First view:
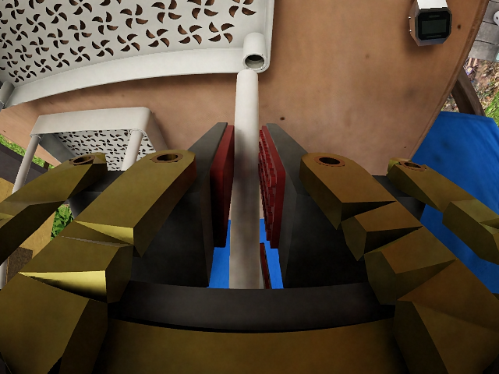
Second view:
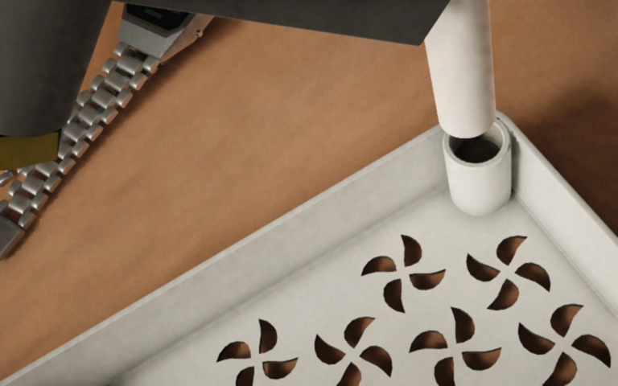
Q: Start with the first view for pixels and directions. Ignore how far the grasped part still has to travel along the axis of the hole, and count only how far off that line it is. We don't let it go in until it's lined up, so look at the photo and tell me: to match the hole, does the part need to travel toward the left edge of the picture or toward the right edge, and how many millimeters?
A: Toward the right edge, 4 mm

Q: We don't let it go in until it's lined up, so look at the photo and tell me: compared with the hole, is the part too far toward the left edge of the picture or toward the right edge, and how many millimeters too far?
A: Toward the left edge, 4 mm

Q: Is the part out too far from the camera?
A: No

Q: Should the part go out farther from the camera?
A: Yes
